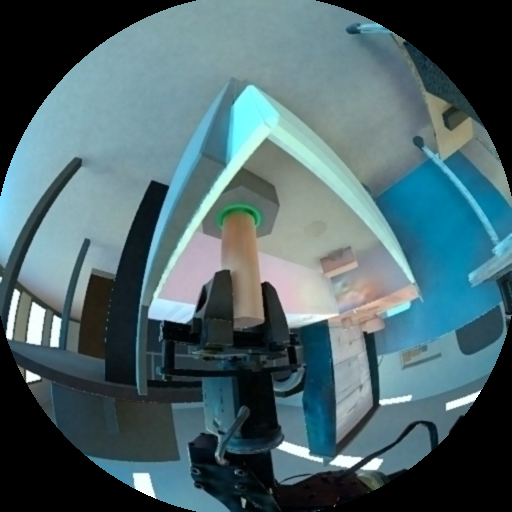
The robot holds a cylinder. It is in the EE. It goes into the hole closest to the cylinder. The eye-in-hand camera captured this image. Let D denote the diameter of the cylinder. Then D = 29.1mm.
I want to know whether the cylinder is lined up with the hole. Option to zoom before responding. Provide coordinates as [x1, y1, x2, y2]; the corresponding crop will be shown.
[160, 170, 340, 350]
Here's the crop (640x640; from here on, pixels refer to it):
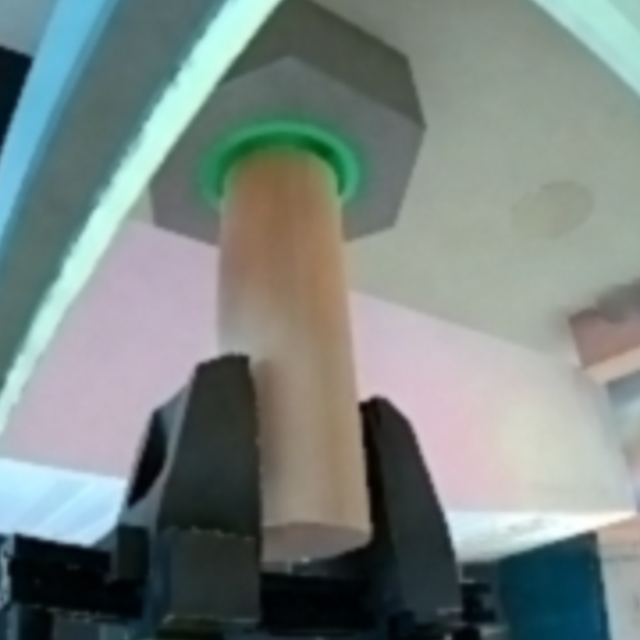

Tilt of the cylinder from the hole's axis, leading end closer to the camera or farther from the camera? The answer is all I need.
farther

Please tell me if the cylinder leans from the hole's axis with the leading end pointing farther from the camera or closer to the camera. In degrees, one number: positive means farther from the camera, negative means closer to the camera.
4

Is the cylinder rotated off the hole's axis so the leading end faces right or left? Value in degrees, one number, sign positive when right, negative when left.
1

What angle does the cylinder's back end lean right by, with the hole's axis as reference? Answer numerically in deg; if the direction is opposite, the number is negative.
-1

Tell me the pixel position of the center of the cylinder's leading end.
[280, 189]

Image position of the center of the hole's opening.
[280, 180]

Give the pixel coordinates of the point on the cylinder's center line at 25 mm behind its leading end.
[281, 265]

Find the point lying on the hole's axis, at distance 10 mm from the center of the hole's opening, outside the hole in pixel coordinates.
[281, 210]

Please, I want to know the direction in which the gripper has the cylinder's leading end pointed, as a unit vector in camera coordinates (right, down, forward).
[-0.07, -0.82, 0.57]

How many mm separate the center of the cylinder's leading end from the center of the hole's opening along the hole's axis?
3.4 mm

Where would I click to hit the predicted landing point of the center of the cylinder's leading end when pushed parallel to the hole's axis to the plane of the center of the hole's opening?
[279, 179]

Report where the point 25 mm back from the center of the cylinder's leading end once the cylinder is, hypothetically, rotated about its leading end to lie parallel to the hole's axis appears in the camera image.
[284, 270]
